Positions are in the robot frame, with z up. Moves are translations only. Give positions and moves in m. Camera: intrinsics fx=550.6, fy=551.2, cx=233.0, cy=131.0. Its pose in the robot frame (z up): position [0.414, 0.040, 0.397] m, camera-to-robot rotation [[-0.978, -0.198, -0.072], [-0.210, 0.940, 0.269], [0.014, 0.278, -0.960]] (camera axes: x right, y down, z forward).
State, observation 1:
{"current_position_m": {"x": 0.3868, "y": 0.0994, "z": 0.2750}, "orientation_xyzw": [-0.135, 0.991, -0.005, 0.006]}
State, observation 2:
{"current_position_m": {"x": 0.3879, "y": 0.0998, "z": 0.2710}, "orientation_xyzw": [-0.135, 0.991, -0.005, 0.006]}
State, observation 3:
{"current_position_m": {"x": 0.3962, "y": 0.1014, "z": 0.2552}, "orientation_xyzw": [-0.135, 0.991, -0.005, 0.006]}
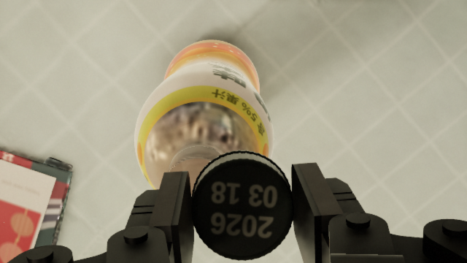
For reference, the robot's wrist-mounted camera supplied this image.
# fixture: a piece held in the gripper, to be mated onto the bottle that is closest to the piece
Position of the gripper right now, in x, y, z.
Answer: {"x": 0.3962, "y": 0.1014, "z": 0.2552}
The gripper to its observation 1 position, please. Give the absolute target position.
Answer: {"x": 0.3868, "y": 0.0994, "z": 0.2750}
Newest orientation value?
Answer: [-0.135, 0.991, -0.005, 0.006]
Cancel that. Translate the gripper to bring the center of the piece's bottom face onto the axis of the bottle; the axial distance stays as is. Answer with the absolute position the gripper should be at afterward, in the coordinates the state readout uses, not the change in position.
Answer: {"x": 0.4088, "y": 0.1167, "z": 0.2552}
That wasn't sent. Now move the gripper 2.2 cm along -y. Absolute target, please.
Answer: {"x": 0.3962, "y": 0.0794, "z": 0.2552}
